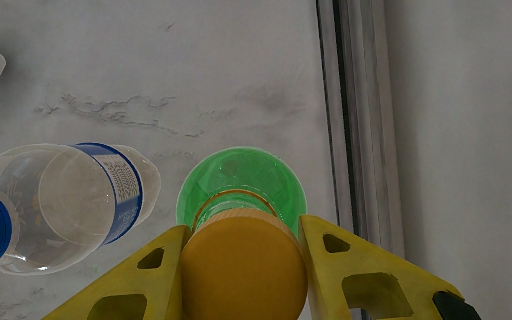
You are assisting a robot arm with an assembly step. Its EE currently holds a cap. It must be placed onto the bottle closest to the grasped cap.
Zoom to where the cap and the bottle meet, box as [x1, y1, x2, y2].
[160, 120, 360, 320]
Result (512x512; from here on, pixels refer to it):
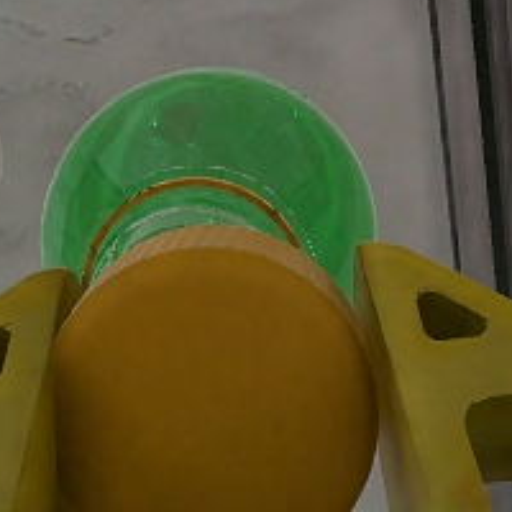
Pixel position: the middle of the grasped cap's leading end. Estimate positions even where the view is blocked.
(214, 379)
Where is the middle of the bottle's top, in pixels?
(190, 315)
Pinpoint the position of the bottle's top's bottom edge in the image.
(190, 419)
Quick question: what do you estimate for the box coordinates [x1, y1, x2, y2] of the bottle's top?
[86, 211, 293, 417]
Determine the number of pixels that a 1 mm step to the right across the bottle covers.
8.4
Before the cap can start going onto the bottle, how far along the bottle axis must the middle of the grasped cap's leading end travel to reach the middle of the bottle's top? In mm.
Can't tell exactly from nearly end-on: roughly 16 to 29 mm. A look from the side would help.
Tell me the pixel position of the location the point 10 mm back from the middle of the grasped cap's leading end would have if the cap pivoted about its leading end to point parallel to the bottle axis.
(210, 414)
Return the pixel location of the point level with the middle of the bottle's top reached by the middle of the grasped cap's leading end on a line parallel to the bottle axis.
(221, 322)
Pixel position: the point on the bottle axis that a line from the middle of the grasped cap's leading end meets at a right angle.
(176, 370)
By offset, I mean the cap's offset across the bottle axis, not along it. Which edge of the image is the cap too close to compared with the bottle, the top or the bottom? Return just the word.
bottom
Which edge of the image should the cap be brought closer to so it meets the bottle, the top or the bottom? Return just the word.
top
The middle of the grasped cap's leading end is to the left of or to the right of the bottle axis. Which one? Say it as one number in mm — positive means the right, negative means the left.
3.7
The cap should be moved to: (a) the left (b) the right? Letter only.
a
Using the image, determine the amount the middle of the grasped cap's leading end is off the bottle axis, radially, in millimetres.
3.8
